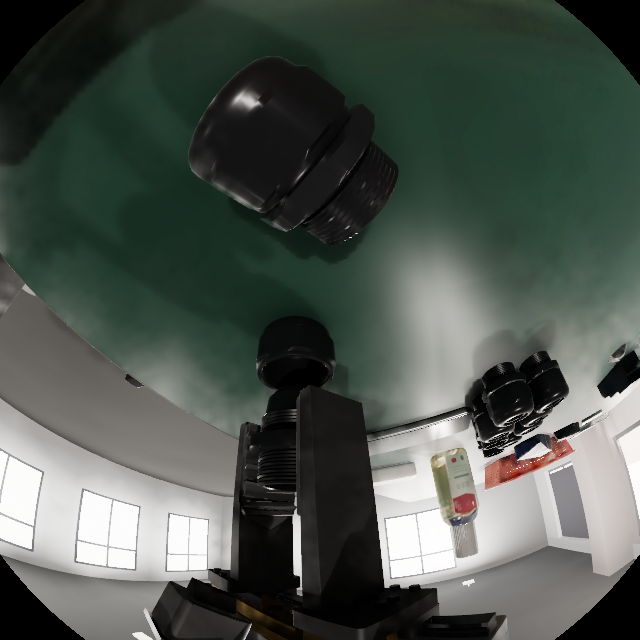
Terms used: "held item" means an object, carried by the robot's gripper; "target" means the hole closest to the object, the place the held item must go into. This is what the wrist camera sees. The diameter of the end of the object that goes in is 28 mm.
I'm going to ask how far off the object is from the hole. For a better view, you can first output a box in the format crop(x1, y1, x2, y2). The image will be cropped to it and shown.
crop(170, 300, 390, 520)
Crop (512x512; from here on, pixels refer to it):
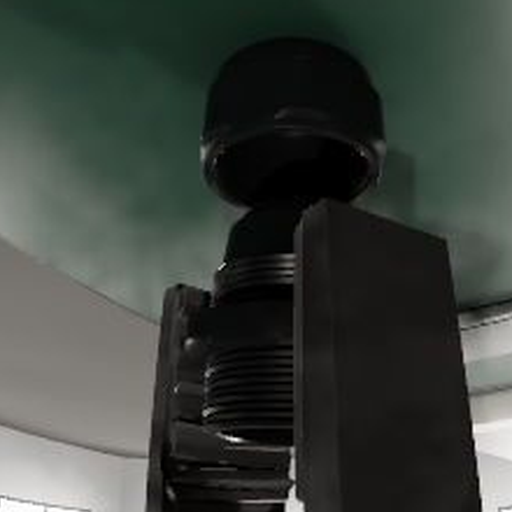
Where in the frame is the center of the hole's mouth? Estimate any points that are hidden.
(291, 177)
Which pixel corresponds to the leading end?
(295, 219)
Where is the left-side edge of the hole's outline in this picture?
(213, 176)
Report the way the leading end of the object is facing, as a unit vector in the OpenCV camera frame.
[-0.03, -0.74, 0.67]
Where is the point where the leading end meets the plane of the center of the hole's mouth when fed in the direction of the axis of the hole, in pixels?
(295, 185)
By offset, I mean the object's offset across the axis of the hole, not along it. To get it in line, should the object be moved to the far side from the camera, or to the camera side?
To the camera side, 3.3 mm.
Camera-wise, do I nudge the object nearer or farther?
nearer
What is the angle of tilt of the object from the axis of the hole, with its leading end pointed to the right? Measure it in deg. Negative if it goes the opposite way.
1
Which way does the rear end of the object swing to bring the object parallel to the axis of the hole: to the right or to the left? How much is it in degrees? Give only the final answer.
1° right
